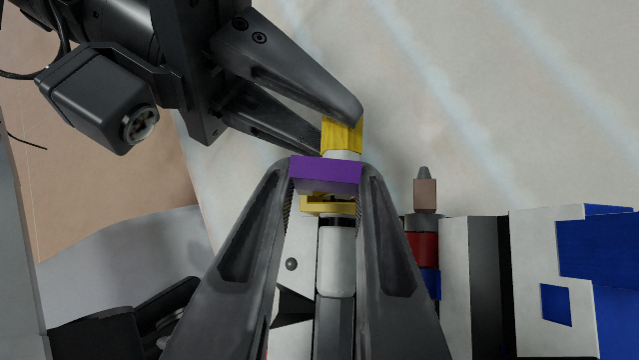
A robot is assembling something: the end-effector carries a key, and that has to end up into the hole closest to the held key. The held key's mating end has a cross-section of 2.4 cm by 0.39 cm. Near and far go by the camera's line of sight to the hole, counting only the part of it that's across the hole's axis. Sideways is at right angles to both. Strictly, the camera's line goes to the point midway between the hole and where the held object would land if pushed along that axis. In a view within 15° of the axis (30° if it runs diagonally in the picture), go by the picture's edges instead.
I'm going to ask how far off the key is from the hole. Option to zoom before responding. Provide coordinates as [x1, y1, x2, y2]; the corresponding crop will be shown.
[220, 100, 380, 260]
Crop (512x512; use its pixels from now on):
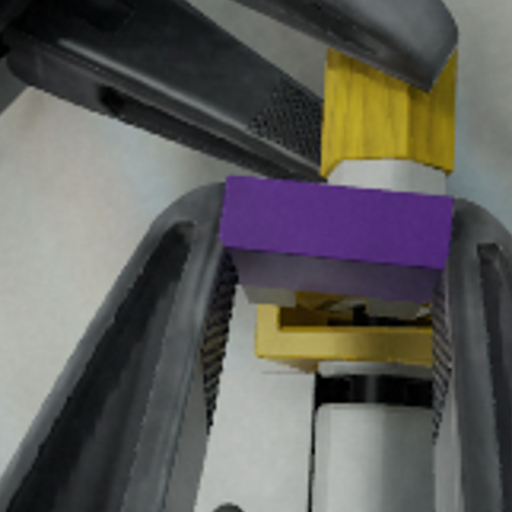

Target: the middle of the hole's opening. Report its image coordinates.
(356, 310)

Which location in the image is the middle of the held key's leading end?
(332, 302)

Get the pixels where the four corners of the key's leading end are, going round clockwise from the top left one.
(255, 285), (410, 301), (409, 319), (253, 303)

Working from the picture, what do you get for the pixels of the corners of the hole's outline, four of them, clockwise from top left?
(280, 288), (439, 289), (438, 332), (277, 330)

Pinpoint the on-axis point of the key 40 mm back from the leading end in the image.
(336, 227)

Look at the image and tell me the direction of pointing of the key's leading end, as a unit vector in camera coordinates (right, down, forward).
[0.00, 0.24, 0.97]

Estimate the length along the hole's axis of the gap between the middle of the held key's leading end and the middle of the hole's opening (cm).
0.6 cm

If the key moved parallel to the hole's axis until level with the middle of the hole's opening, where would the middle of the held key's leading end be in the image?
(343, 308)

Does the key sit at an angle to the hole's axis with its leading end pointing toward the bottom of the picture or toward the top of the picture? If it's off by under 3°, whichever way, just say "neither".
Down

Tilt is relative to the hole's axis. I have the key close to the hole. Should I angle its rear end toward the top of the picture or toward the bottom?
Bottom

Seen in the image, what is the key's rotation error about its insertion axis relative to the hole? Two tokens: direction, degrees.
clockwise 2

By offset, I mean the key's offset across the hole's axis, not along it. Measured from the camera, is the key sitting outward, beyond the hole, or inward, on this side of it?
Outward

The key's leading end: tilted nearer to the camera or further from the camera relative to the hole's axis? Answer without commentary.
Further
